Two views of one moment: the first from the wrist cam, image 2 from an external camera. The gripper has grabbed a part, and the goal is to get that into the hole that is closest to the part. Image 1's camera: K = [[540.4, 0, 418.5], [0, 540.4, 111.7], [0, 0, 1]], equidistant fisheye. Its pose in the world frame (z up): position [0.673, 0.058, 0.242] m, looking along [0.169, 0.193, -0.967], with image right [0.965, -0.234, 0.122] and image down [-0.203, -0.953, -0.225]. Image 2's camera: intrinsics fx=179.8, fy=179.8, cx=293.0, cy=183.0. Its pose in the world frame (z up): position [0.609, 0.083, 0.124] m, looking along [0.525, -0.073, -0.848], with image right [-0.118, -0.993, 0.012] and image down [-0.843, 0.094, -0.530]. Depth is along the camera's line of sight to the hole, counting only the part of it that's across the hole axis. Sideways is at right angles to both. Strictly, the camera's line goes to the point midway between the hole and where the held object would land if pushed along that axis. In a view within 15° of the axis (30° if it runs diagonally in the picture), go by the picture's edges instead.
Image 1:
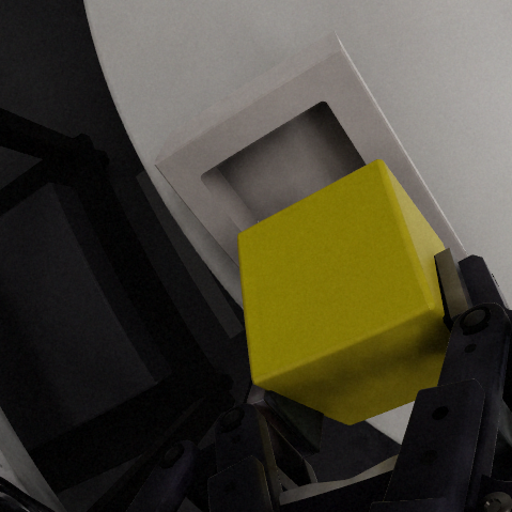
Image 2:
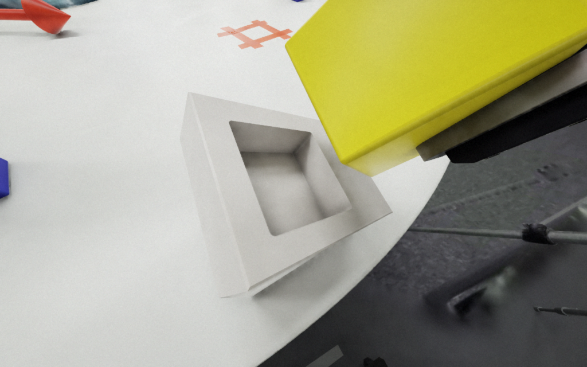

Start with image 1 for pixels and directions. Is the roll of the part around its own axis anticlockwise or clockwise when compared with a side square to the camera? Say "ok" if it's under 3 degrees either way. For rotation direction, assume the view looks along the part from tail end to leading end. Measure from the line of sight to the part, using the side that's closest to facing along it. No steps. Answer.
anticlockwise

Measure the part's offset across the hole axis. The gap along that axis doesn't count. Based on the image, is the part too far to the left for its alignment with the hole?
No

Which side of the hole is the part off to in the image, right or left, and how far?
Right, 12.6 mm

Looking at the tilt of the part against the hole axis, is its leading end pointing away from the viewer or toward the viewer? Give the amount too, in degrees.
18 degrees toward

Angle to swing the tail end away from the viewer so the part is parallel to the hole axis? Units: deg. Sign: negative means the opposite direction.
-18

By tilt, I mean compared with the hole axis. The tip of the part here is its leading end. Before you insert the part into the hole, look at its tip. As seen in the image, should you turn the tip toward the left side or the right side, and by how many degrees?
The right side, 4 degrees

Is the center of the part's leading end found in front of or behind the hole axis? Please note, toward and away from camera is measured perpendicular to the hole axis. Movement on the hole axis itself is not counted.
behind

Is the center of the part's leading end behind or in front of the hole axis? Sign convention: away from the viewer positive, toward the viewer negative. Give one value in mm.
+5.8
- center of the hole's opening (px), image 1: x=300, y=197
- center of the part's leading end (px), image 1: x=345, y=239
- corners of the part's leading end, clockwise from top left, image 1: x=233, y=233, x=380, y=155, x=443, y=242, x=320, y=302
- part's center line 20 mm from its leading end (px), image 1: x=360, y=291
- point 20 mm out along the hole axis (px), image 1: x=303, y=227
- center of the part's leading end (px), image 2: x=334, y=123
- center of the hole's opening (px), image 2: x=297, y=169
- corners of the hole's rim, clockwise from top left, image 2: x=227, y=120, x=311, y=132, x=353, y=208, x=271, y=237
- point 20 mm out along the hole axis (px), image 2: x=326, y=140
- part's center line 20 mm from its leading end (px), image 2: x=380, y=93
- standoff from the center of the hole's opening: 21.4 mm
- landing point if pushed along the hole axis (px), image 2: x=305, y=153
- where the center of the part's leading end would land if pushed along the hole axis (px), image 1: x=338, y=206
